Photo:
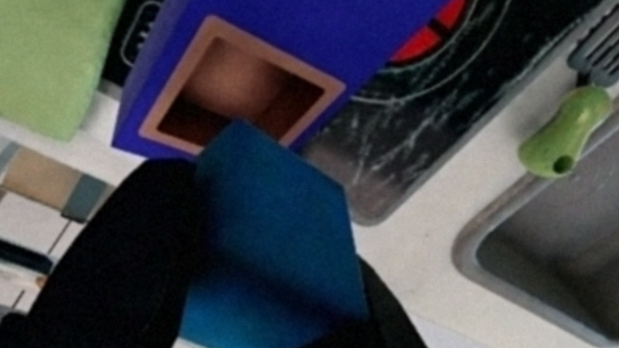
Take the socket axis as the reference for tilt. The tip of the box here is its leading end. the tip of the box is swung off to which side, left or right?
right
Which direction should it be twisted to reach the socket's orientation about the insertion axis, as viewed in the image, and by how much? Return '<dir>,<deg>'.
counterclockwise,6.2
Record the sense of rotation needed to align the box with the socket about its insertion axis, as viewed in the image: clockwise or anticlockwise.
anticlockwise
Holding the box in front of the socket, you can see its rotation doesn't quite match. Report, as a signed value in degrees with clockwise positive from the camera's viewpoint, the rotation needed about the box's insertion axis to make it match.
-6.2 degrees
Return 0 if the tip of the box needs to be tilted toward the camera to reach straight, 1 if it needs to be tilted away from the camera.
0
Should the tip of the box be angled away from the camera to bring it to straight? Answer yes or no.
no
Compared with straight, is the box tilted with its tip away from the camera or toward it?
It's tilted with its tip away from the camera.
